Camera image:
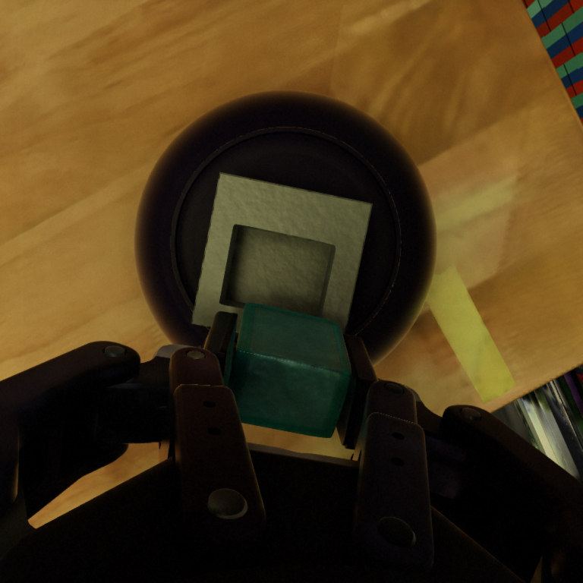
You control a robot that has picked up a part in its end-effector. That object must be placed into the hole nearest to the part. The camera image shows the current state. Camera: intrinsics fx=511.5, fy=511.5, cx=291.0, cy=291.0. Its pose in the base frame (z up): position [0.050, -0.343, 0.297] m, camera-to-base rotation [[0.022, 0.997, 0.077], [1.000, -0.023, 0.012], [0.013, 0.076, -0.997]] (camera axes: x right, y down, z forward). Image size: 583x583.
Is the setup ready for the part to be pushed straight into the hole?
No. Tilt the part's tail end 16° toward the top of the picture, pivoting on its leading end. Shift the part 2.8 mm to the left and 23.2 mm toward the top of the picture. Then guide it straight in.
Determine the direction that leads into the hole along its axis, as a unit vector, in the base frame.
[0.00, 0.00, -1.00]
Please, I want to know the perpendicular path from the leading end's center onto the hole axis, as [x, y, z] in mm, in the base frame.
[-23.3, -2.3, 0.0]
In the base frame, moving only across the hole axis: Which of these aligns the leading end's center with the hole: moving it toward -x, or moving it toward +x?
-x
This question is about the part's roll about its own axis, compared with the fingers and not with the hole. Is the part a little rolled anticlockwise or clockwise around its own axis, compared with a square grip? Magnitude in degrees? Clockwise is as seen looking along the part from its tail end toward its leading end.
clockwise, 2°
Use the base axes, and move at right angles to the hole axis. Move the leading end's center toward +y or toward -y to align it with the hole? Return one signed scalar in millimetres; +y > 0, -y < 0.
-2.3
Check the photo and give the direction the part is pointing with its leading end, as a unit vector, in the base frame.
[-0.27, -0.01, -0.96]
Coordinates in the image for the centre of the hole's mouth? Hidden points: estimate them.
[277, 274]
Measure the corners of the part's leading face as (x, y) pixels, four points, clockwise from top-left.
[246, 300], [340, 320], [321, 383], [231, 364]
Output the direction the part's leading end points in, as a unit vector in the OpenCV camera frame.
[-0.02, -0.34, 0.94]
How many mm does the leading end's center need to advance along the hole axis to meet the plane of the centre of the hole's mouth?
Unclear from nearly end-on: roughly 0 to 20 mm. A look from the side would help.
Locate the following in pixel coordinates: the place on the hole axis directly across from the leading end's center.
[276, 276]
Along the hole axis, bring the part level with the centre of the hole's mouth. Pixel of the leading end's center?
[285, 335]
